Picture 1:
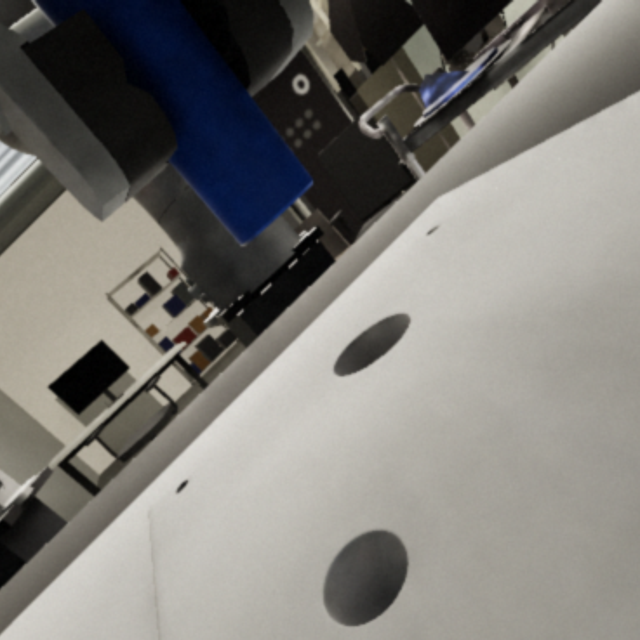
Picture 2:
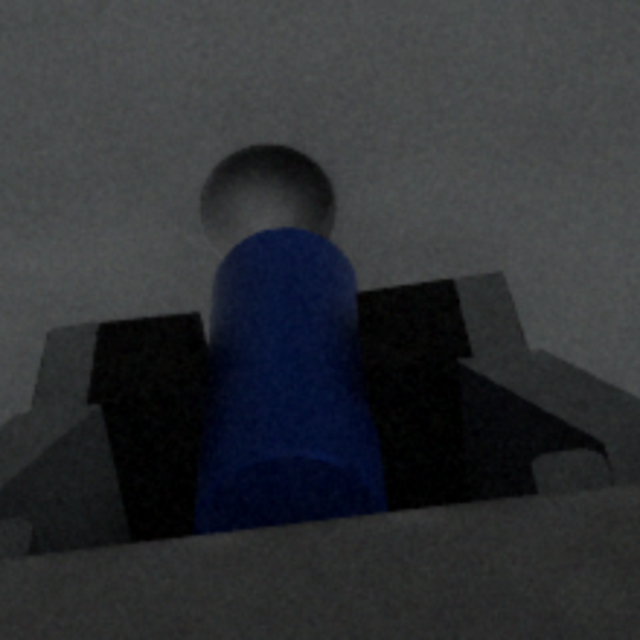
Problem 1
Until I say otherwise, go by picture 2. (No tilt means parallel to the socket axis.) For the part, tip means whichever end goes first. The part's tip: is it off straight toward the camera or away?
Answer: Toward, by 2.4°.

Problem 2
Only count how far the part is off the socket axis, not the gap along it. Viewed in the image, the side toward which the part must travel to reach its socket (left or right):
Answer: Left

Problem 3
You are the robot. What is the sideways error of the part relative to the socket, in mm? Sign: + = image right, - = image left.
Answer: +1.7 mm
